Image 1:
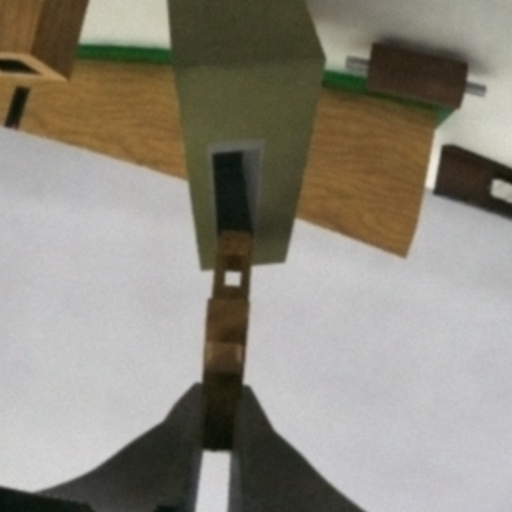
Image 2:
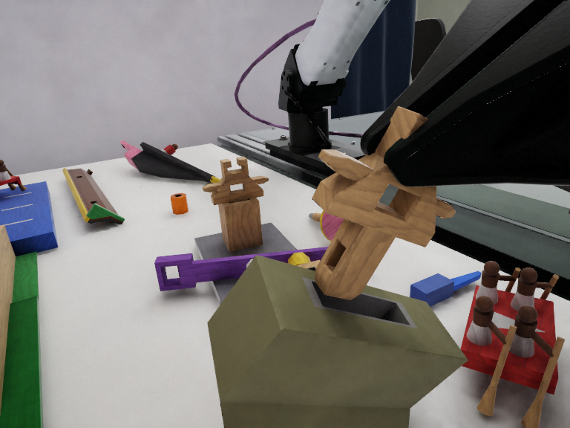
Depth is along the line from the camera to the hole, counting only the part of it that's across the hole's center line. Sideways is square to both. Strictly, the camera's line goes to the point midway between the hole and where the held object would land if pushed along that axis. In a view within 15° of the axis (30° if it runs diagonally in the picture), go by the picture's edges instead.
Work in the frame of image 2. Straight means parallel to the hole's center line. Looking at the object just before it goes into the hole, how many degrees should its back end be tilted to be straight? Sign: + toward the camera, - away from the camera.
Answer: +5.2°
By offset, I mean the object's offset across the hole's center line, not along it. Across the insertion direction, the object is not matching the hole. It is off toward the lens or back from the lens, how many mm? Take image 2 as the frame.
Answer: Toward the lens, 13.1 mm.
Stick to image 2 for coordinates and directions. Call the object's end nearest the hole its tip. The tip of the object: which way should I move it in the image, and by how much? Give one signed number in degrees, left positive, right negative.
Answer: 9.9°
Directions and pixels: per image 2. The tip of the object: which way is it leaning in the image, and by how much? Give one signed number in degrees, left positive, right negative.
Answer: -9.9°
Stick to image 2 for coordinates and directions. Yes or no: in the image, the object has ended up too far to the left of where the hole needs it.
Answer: Yes
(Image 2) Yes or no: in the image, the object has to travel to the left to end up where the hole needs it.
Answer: No
